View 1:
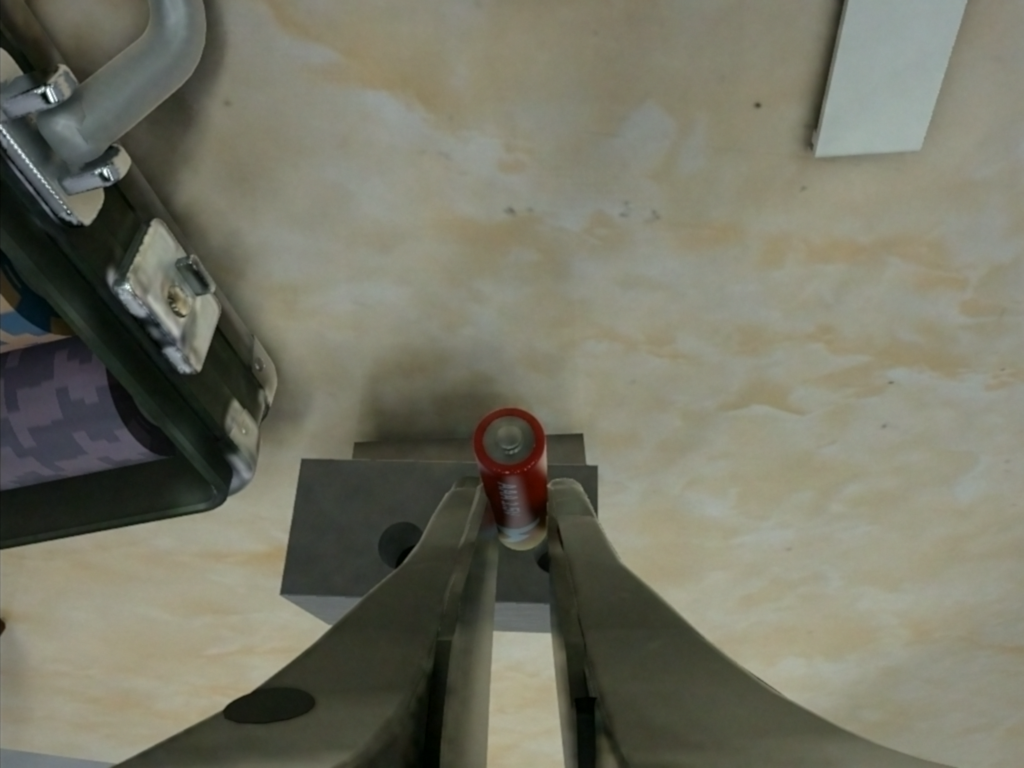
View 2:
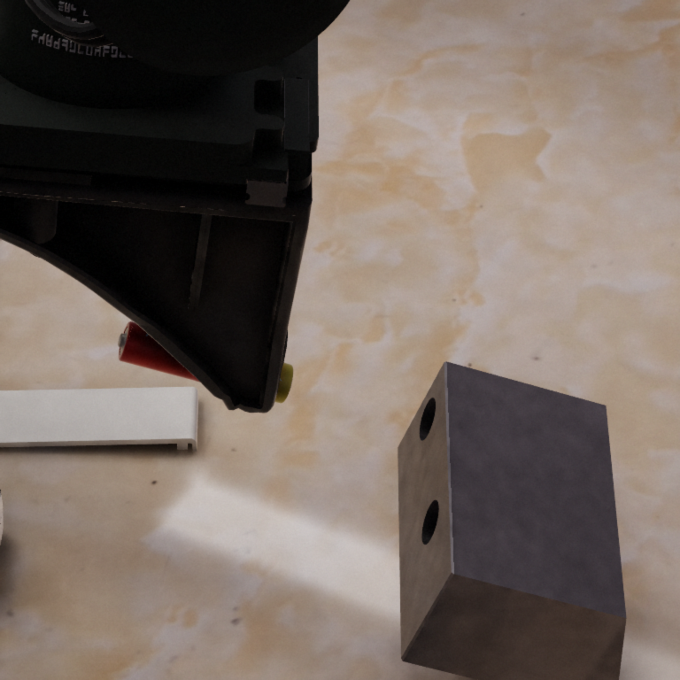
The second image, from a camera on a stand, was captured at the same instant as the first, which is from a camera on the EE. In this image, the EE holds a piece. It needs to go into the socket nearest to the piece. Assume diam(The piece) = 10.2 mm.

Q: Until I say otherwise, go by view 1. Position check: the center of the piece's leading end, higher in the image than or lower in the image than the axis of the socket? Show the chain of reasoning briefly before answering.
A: Leading end at (521, 524), socket at (557, 550)
Gap along the axis ≈ 39.5 mm
Pushed straight in, it lands at (528, 569)
Its miss has a component of 19.3 px down in the image
Scale that way ≈ 4.31 px/mm
Offset = 19.3 / 4.31 = 4.5 mm
Final answer: lower
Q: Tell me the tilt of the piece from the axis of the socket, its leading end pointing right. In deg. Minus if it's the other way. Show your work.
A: Leading end at (521, 524)
30 mm back along its center line: (513, 470)
If it were straight, that would be at (512, 472)
The difference has a component of 0.8 px right
At about 6.49 px/mm, that's 0.8 / 6.49 = 0.1 mm
Its rear end leans asin(0.1 / 30) = 0° that way
Final answer: 0
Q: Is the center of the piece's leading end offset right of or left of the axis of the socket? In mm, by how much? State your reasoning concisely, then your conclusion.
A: Leading end at (521, 524), socket at (557, 550)
Gap along the axis ≈ 39.5 mm
Pushed straight in, it lands at (528, 569)
Its miss has a component of 28.5 px left
Scale that way ≈ 4.32 px/mm
Offset = 28.5 / 4.32 = 6.6 mm
Final answer: left, 6.6 mm
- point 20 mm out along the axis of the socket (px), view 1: (556, 527)
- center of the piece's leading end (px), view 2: (288, 384)
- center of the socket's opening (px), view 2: (427, 419)
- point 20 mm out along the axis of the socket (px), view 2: (354, 399)
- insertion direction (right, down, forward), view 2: [0.94, 0.26, 0.23]
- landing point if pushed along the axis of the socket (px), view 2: (434, 424)
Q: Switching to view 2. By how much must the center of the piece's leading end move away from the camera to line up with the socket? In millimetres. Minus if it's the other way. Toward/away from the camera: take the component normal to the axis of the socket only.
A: 7.9
